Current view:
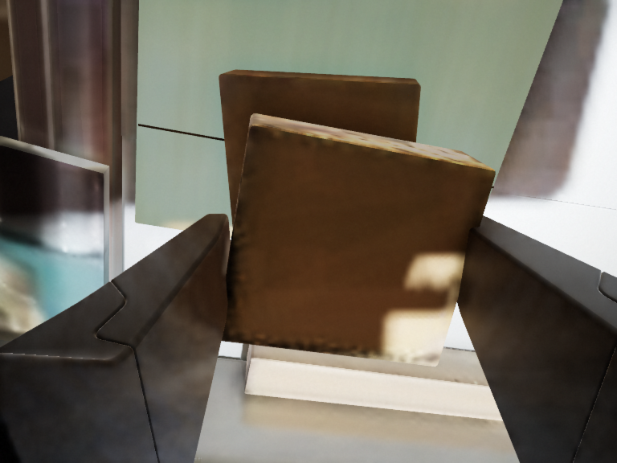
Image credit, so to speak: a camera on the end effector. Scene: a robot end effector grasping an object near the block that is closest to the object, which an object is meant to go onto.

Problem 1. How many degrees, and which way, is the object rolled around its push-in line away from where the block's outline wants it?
12° clockwise.

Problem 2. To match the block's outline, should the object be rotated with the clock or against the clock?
against

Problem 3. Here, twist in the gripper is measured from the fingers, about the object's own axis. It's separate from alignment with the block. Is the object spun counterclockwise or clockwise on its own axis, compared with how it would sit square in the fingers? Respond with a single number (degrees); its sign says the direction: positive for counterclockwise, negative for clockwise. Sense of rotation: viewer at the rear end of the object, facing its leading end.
-11

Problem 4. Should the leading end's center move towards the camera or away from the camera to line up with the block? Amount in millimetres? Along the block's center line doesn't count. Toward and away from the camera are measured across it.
6.1 mm towards

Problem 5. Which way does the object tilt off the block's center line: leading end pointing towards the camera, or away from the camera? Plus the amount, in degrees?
1 degree away

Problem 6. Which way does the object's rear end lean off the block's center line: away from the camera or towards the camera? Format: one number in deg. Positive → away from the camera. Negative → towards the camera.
-1

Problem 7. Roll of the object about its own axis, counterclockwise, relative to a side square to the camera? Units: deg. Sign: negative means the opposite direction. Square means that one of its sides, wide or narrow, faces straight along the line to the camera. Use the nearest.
-19

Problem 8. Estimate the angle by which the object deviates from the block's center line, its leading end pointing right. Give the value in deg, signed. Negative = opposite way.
1

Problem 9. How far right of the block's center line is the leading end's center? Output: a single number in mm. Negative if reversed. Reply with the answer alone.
1.9

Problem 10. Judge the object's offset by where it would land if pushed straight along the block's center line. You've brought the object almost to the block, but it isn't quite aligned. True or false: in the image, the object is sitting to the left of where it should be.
False

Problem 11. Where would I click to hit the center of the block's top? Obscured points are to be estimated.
(321,170)

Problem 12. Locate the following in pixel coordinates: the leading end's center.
(339,230)

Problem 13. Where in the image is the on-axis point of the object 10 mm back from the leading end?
(342,254)

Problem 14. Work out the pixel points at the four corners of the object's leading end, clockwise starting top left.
(249,109), (479,152), (414,331), (221,302)

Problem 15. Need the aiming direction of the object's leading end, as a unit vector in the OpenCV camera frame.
[-0.01, -0.48, 0.88]

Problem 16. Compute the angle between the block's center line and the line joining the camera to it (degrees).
23

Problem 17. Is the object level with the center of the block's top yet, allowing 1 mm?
No

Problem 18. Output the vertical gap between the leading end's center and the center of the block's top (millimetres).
20.4

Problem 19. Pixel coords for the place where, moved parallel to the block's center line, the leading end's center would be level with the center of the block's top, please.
(332,191)

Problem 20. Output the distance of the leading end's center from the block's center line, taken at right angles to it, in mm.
6.4
